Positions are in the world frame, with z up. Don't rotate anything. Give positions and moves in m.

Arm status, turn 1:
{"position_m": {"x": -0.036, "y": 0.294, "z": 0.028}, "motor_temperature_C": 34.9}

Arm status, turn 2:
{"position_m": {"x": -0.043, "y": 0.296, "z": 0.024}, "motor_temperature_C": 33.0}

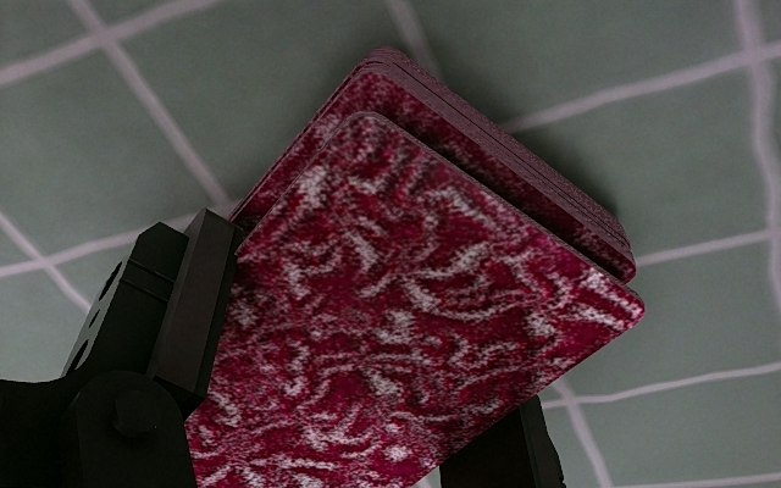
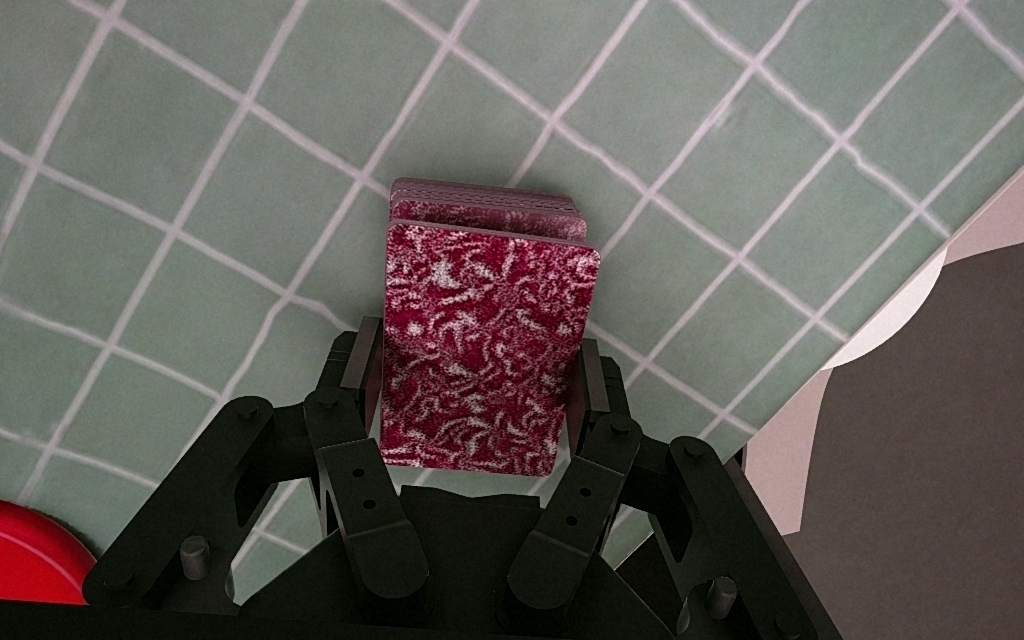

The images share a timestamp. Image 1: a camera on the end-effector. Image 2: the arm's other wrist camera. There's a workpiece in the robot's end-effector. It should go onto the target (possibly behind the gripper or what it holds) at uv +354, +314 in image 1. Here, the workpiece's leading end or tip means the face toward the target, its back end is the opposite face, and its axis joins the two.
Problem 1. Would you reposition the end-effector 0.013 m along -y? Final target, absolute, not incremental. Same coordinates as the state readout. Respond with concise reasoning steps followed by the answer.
Now at {"x": -0.043, "y": 0.296, "z": 0.024}
Move by {"x": 0.000, "y": -0.013, "z": 0.000}
x: -0.043 + 0.000 = -0.043
y: 0.296 - 0.013 = 0.283
z: 0.024 + 0.000 = 0.024
Answer: {"x": -0.043, "y": 0.283, "z": 0.024}
